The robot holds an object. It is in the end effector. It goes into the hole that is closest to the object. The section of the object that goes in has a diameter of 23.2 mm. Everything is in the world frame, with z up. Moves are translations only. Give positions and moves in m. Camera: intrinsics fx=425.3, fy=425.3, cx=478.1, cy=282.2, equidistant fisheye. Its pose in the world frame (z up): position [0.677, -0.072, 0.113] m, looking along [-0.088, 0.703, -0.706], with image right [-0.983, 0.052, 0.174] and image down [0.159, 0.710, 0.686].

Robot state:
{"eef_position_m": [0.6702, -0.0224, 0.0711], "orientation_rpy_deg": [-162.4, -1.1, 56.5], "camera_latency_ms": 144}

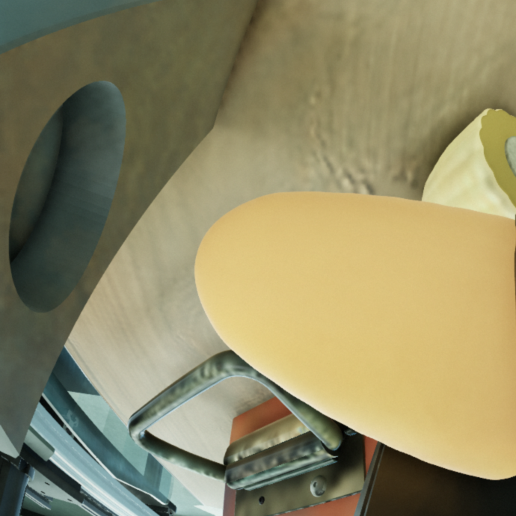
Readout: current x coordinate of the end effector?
0.6702 m
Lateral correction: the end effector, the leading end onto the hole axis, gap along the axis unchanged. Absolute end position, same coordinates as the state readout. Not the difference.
[0.6696, -0.0233, 0.0709]
